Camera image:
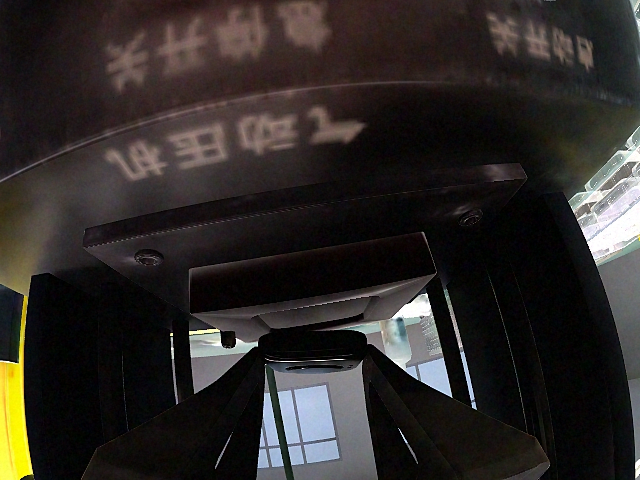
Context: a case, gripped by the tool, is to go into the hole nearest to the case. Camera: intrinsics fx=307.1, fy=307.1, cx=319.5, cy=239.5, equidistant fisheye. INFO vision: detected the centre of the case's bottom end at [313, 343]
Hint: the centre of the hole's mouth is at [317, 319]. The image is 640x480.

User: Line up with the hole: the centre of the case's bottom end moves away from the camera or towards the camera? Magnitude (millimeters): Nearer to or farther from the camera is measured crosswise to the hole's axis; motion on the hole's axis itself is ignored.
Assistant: Unclear from this view: somewhere between 3.0 mm towards and 7.0 mm away. A closer look or another angle would help.
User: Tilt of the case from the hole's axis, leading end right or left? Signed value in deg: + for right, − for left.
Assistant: 7
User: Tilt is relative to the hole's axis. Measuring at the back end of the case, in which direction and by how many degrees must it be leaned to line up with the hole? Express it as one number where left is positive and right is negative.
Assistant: -7°
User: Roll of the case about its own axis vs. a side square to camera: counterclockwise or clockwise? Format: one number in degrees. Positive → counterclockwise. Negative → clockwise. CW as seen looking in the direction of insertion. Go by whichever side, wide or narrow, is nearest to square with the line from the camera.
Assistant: 2
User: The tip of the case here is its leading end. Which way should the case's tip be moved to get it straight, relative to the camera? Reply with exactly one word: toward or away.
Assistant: toward
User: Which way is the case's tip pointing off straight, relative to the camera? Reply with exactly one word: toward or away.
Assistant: away
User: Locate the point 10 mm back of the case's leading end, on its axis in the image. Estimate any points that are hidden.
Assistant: [314, 367]
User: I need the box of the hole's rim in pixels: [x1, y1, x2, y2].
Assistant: [245, 292, 384, 336]
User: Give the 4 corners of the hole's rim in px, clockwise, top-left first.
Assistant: [245, 315], [384, 292], [365, 320], [270, 336]
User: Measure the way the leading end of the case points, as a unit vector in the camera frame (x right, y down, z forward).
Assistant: [-0.04, -0.86, 0.51]
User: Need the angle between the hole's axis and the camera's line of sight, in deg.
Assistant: 79
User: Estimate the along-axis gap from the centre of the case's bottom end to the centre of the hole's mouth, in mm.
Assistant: 9.7
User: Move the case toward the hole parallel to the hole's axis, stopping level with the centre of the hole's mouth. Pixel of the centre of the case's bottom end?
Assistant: [309, 319]
